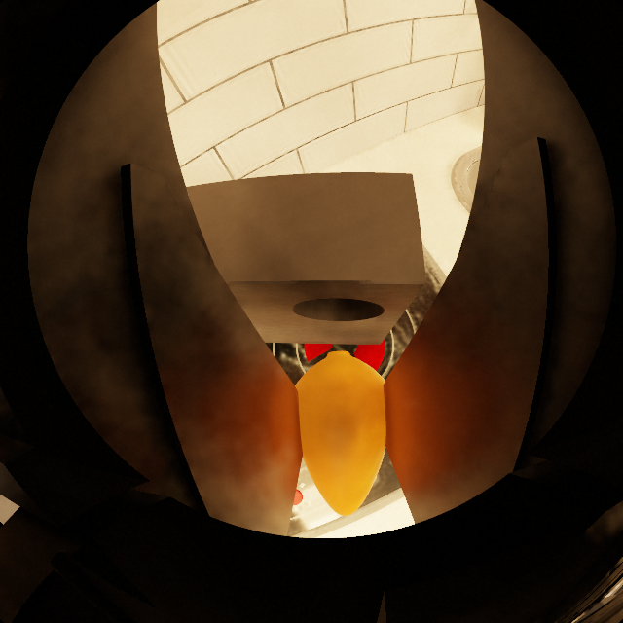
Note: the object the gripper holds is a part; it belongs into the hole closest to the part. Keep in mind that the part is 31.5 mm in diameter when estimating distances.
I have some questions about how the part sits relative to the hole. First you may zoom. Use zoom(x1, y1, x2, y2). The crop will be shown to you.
zoom(130, 190, 490, 550)
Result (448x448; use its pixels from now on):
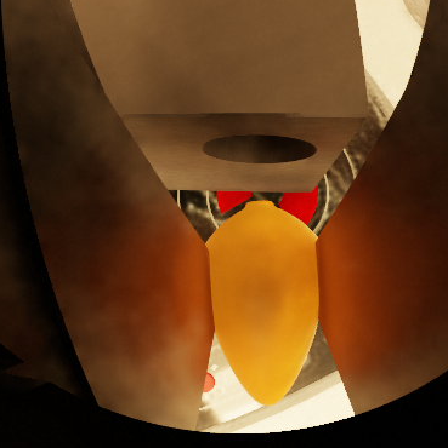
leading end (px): (259, 201)
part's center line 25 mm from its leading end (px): (264, 294)
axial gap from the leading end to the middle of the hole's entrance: 14.2 mm
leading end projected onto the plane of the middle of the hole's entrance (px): (260, 149)
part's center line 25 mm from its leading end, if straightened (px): (256, 294)

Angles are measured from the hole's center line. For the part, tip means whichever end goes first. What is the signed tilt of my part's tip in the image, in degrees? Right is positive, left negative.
-5°

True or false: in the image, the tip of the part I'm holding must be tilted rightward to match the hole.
True

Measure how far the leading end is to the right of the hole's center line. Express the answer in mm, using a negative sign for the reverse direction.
0.3
